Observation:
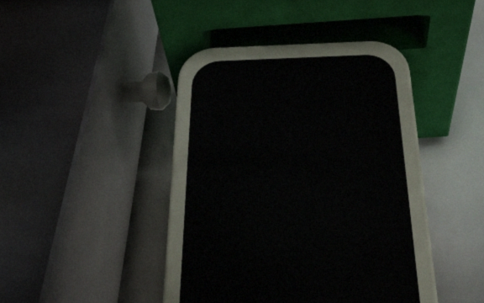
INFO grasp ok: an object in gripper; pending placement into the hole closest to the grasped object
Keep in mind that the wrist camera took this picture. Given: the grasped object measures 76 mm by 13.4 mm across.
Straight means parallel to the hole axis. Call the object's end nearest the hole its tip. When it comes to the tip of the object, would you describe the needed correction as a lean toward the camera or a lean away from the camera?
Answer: Away
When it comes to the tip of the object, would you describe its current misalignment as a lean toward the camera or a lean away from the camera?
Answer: Toward
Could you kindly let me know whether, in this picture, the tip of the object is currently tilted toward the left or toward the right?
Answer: The tip is tilted toward the right.
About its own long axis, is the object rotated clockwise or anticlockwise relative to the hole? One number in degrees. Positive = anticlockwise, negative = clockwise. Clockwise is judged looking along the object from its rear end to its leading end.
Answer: -1
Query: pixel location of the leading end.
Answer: x=292, y=54
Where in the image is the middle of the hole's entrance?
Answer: x=316, y=39
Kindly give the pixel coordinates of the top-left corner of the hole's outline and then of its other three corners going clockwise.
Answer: x=202, y=30, x=431, y=14, x=426, y=47, x=208, y=62
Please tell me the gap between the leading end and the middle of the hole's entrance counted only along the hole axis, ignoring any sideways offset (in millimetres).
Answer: 5 mm
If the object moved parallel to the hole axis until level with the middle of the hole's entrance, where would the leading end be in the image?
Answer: x=291, y=43
